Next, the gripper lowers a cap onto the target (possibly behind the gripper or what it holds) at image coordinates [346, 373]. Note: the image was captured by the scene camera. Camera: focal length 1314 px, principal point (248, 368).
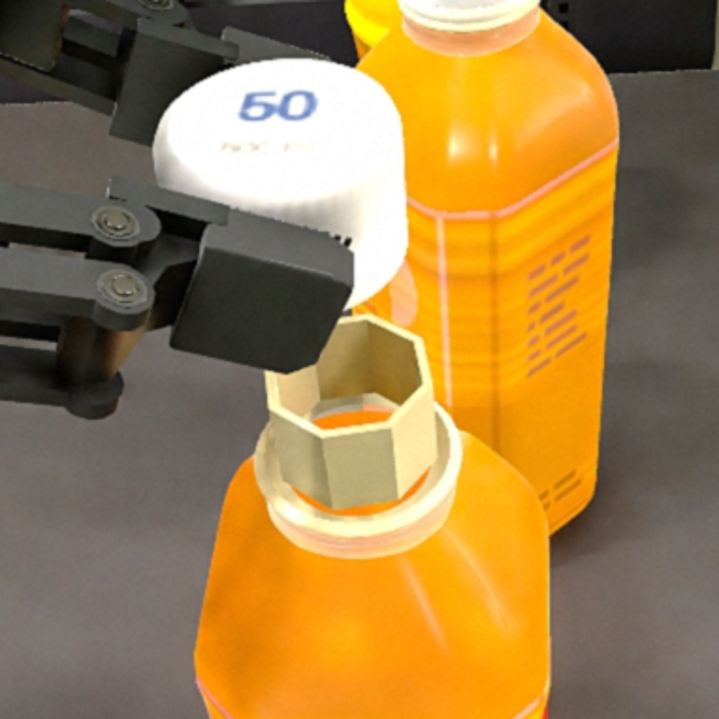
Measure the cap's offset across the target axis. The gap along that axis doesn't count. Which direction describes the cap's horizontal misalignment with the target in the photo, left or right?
Left
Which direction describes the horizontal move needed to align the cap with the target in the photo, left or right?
Right
